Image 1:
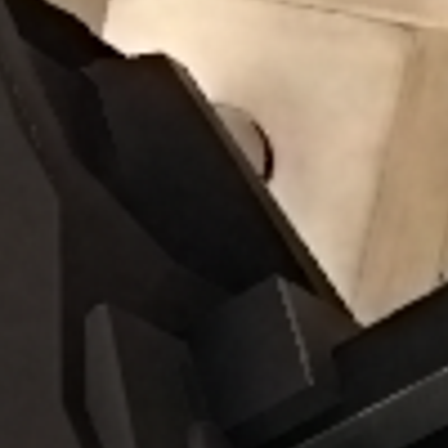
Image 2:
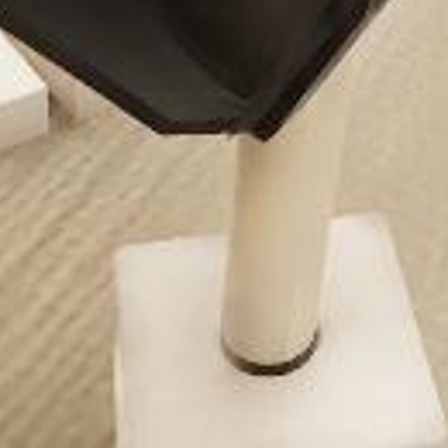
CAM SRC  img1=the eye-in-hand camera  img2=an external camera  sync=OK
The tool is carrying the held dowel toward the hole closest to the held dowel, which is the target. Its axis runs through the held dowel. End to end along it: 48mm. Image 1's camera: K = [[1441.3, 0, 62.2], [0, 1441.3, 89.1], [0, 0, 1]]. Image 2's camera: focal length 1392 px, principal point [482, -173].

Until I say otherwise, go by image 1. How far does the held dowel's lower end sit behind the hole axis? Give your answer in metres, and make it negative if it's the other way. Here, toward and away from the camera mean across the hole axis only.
-0.0004
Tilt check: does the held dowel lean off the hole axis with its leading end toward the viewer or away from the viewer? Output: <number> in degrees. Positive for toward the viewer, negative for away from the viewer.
0
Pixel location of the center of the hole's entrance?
[221, 160]
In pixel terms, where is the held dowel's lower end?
[218, 158]
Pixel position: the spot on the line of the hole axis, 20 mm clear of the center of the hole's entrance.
[117, 175]
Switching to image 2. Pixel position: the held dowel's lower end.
[268, 326]
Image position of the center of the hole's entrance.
[269, 335]
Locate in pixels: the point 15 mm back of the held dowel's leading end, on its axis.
[280, 218]
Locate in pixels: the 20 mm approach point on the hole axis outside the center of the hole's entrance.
[278, 181]
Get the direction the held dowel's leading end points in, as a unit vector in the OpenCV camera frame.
[-0.16, 0.85, 0.51]
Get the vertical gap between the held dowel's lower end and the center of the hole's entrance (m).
0.0016
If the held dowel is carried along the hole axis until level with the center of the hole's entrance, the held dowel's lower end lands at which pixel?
[267, 338]
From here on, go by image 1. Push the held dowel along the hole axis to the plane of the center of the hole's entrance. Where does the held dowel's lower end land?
[225, 157]
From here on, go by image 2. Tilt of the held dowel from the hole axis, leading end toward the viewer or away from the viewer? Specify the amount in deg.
3 degrees away
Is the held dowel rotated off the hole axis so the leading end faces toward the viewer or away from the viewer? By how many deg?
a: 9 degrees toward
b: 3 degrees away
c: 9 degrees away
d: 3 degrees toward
b
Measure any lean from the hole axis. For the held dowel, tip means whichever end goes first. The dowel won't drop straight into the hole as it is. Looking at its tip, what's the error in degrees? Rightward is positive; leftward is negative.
-2°
